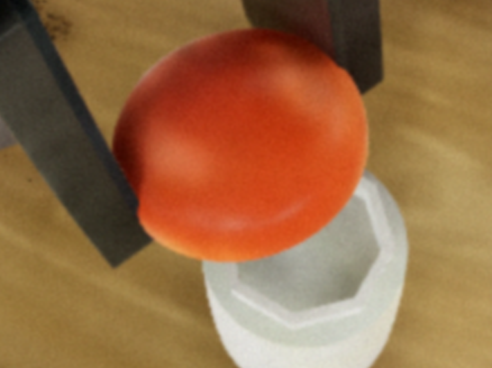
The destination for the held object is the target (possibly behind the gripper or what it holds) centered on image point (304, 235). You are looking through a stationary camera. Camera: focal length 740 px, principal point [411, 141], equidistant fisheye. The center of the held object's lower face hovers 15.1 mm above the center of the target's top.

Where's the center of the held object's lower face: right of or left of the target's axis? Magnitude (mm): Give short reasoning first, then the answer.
Bottom at [241, 149], target at [304, 235]
Gap along the axis ≈ 15.1 mm
Pushed straight on, it lands at [249, 194]
Its miss has a component of 51.3 px left
Scale that way ≈ 7.53 px/mm
Offset = 51.3 / 7.53 = 6.8 mm
Answer: 6.8 mm left

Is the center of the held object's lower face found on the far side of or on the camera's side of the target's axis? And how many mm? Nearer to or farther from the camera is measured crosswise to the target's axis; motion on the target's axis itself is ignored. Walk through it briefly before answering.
Bottom at [241, 149], target at [304, 235]
Gap along the axis ≈ 15.1 mm
Pushed straight on, it lands at [249, 194]
Its miss has a component of 45.7 px away from the camera
Scale that way ≈ 7.17 px/mm
Offset = 45.7 / 7.17 = 6.4 mm
Answer: 6.4 mm to the far side

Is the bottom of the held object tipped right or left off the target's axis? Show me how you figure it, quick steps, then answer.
Bottom at [241, 149]
10 mm back along its center line: [222, 93]
If it were straight, that would be at [235, 110]
The difference has a component of 12.2 px left
At about 9.6 px/mm, that's 12.2 / 9.6 = 1.3 mm
Its back end leans asin(1.3 / 10) = 7° that way, so its bottom points right
Answer: right

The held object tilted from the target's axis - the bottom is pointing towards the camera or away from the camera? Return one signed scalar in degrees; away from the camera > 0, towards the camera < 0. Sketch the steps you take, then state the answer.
If it were straight, the held object would be seen about 24° from end-on
It's seen about 37° from end-on
Its back end leans 37 - 24 = 13° away from the camera, so its bottom points towards the camera
Answer: -13

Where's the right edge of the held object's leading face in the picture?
[367, 129]

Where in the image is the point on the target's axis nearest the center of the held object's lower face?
[305, 196]
